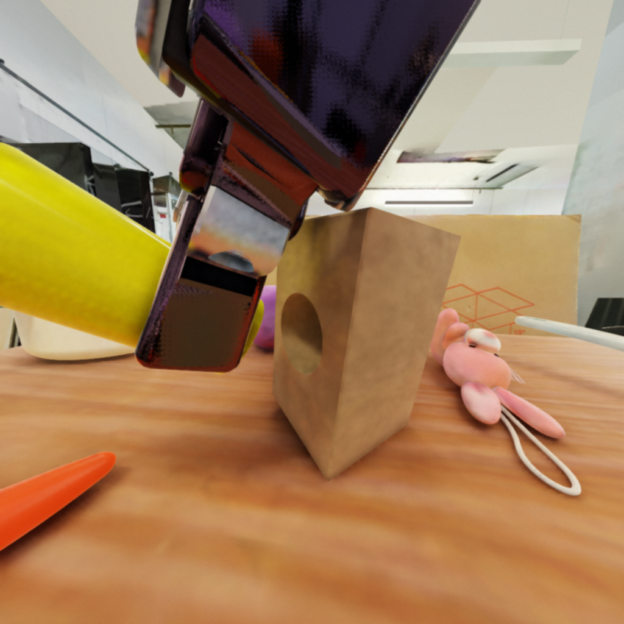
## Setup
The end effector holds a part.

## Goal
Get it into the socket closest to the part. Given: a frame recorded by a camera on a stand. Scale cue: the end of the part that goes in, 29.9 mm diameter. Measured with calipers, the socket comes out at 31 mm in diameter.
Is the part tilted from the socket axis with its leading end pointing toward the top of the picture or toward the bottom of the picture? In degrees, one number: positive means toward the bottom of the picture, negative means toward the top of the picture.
+32.3
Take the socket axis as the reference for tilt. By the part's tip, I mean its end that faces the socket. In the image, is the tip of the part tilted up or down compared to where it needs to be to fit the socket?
down
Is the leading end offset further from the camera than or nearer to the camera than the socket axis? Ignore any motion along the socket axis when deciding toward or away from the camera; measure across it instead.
Further
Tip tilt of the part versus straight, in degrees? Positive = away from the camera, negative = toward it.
+11.5°
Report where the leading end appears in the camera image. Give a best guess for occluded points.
(239, 333)
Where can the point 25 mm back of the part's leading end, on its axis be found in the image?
(163, 298)
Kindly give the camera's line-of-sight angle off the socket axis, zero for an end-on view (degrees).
61.4
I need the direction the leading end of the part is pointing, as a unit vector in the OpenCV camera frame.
[0.68, 0.48, 0.56]
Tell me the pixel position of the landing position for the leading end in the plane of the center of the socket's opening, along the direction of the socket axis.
(287, 327)
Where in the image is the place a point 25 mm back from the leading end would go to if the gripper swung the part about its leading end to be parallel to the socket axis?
(150, 346)
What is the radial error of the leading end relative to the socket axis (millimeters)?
9
